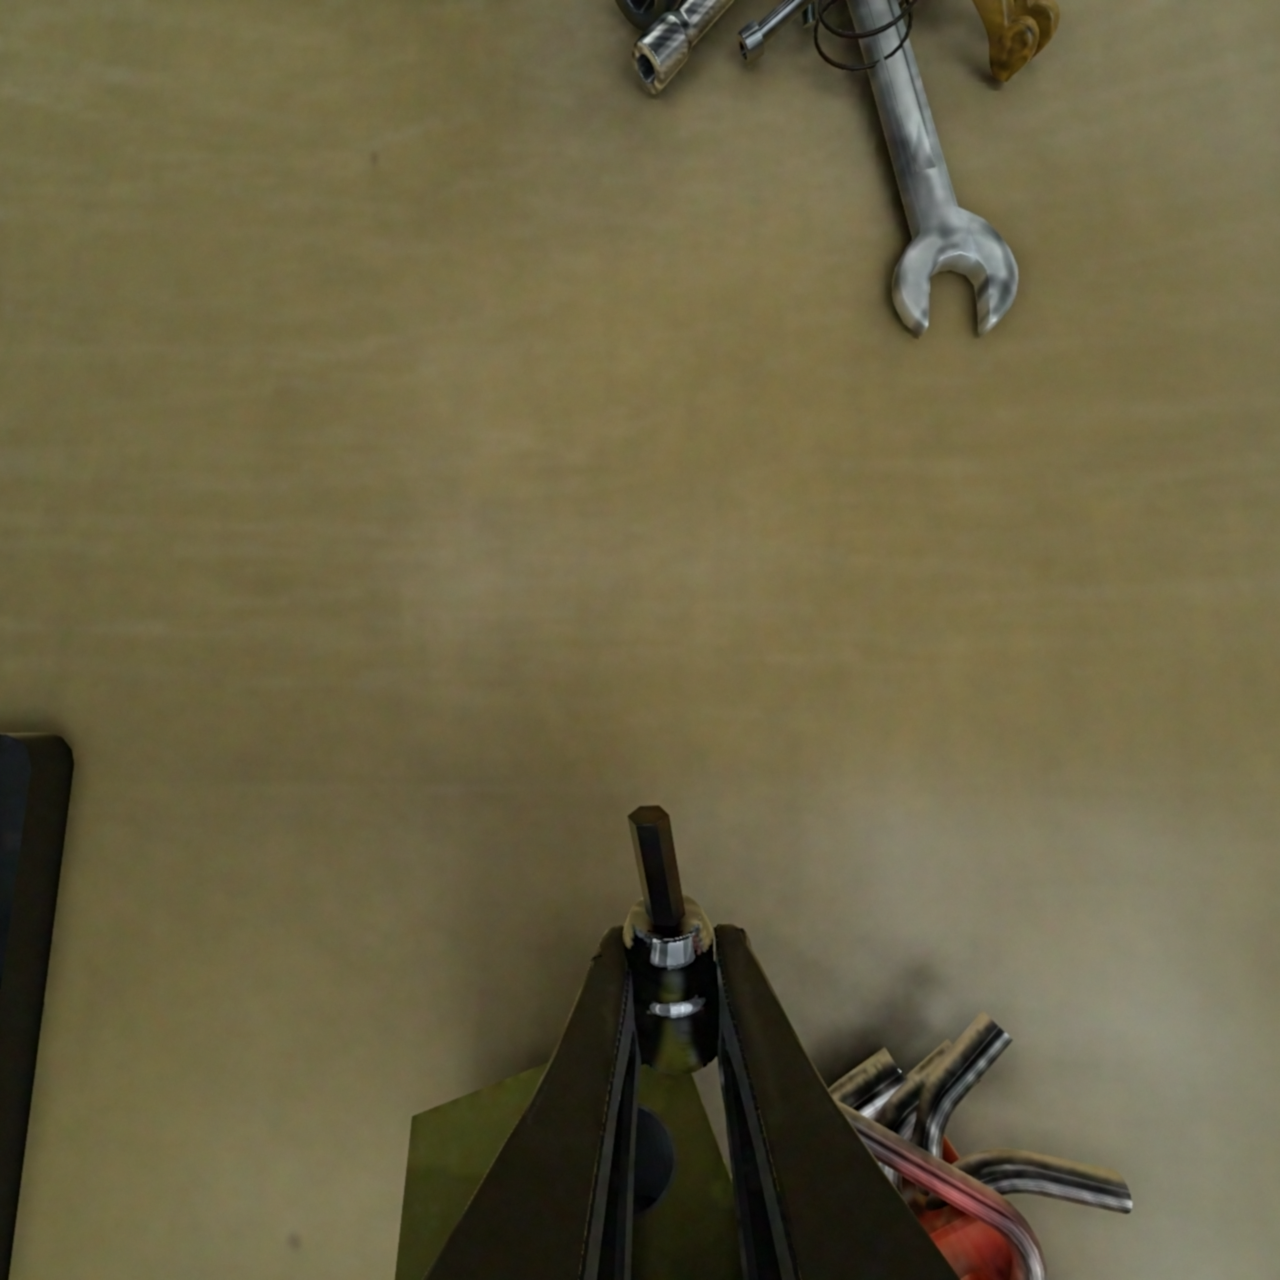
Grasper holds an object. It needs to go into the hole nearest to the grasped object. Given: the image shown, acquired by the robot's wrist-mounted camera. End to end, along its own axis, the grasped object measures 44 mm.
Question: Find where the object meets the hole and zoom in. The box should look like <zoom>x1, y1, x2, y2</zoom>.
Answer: <zoom>400, 560, 1120, 1280</zoom>
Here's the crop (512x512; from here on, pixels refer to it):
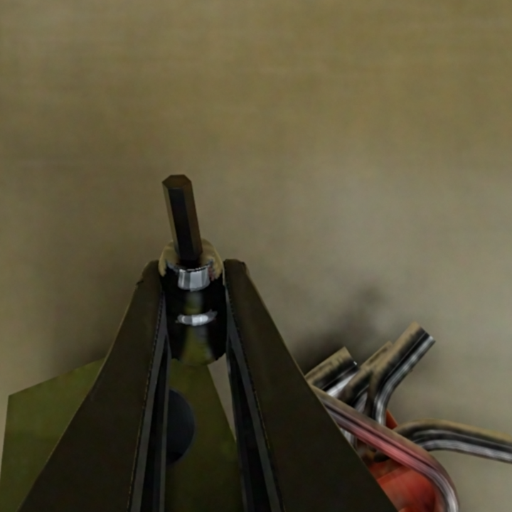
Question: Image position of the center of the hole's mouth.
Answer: (158, 422)
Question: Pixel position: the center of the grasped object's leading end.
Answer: (196, 336)
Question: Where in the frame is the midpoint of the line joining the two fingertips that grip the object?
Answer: (194, 277)
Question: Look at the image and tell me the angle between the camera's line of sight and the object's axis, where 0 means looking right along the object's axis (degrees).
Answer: 36
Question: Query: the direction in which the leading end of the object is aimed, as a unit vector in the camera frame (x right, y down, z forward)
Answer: [0.10, 0.95, 0.29]
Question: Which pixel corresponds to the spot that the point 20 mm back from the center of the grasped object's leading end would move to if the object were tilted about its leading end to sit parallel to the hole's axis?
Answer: (187, 272)
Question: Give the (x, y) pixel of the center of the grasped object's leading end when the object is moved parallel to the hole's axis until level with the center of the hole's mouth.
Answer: (202, 386)
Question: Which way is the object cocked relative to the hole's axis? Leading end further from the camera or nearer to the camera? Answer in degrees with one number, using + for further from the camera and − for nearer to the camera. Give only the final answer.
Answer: -1
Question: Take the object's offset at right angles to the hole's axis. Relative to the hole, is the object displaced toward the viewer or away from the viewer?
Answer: Away from the viewer
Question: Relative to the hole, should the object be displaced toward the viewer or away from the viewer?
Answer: Toward the viewer
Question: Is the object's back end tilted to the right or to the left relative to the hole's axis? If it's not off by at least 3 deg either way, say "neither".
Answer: neither
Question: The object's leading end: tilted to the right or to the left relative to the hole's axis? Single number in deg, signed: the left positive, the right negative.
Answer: +1
